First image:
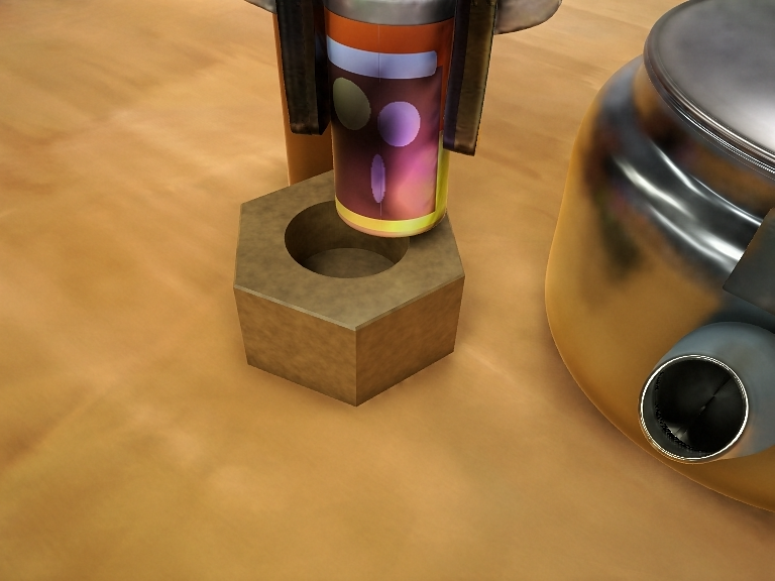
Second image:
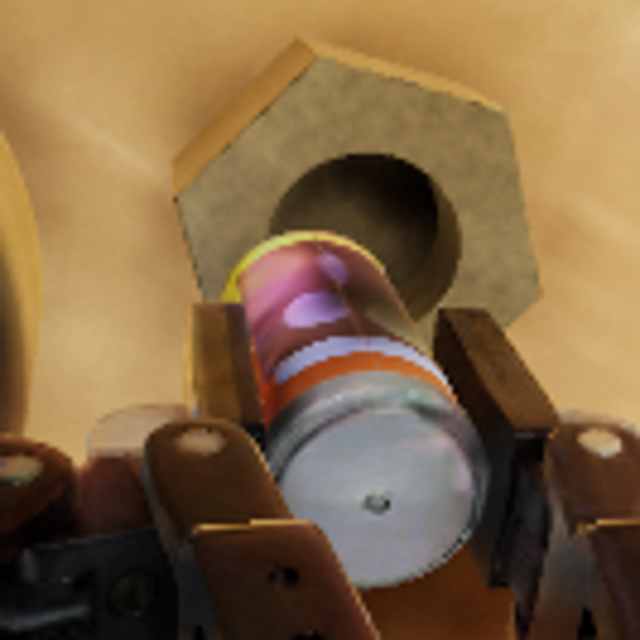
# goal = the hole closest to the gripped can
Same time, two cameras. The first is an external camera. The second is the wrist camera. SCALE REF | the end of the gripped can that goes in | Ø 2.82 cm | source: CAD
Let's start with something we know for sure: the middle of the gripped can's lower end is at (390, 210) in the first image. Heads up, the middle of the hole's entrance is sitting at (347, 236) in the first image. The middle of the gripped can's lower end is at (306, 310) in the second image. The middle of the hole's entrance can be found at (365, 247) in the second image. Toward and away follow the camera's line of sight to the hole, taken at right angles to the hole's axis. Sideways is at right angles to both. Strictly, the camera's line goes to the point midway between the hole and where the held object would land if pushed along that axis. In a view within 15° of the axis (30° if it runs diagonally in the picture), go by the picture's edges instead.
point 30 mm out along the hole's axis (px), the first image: (345, 128)
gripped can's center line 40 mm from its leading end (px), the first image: (397, 51)
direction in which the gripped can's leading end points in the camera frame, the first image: [-0.04, 0.78, 0.63]
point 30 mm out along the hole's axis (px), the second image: (401, 308)
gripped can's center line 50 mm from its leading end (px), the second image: (354, 479)
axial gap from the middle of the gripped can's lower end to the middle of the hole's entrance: 2.1 mm
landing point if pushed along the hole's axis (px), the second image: (304, 306)
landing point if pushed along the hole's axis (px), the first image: (390, 217)
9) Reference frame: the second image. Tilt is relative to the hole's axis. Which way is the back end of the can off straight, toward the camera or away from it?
Away from the camera, by 5°.
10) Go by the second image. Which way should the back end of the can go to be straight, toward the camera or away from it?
Toward the camera, by 5°.
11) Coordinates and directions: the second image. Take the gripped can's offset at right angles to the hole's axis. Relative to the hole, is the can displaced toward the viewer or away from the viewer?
Away from the viewer
